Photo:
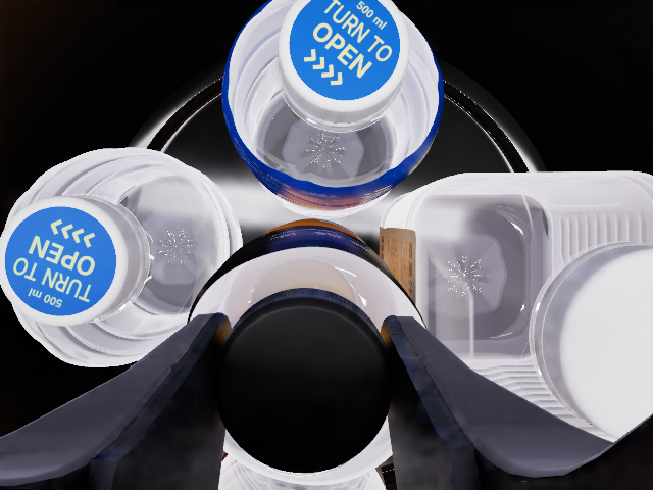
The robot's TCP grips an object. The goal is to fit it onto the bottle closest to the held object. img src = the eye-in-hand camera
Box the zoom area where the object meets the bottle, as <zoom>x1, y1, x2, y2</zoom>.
<zoom>140, 100, 530, 490</zoom>
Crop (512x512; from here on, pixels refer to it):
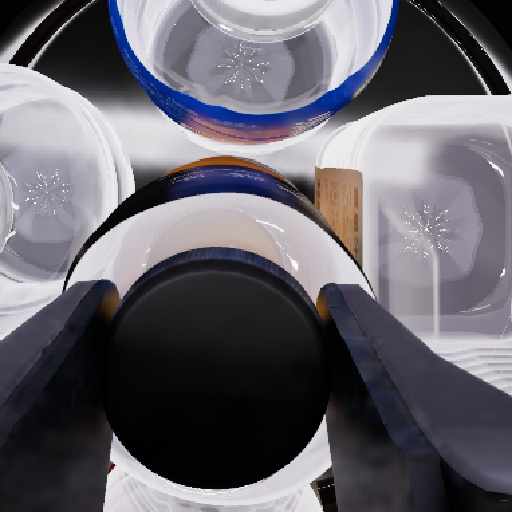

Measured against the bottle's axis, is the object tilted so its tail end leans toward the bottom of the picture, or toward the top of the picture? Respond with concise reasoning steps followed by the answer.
Leading end at (216, 356)
10 mm back along its center line: (215, 374)
If it were straight, that would be at (214, 370)
The difference has a component of 3.7 px toward the bottom of the picture
At about 7.89 px/mm, that's 3.7 / 7.89 = 0.5 mm
Its tail end leans asin(0.5 / 10) = 3° that way, so its leading end points toward the top of the picture
Final answer: Down

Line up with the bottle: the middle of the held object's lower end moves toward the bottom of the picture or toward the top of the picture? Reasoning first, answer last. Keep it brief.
Leading end at (216, 356), bottle at (210, 411)
Gap along the axis ≈ 4.1 mm
Pushed straight on, it lands at (217, 350)
Its miss has a component of 60.1 px toward the top of the picture
Scale that way ≈ 7.12 px/mm
Offset = 60.1 / 7.12 = 8.4 mm
Final answer: Down

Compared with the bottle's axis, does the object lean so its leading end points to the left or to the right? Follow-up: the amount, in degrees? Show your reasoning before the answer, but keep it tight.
Leading end at (216, 356)
10 mm back along its center line: (215, 374)
If it were straight, that would be at (214, 370)
The difference has a component of 0.6 px to the right
At about 7.93 px/mm, that's 0.6 / 7.93 = 0.1 mm
Its tail end leans asin(0.1 / 10) = 1° that way, so its leading end points to the left
Final answer: 1 degree left
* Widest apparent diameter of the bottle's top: 178 px
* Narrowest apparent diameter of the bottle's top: 172 px
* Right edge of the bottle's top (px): (299, 411)
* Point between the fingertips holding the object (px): (215, 270)
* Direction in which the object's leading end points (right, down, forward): [0.00, -0.07, 1.00]
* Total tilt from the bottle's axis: 3 degrees
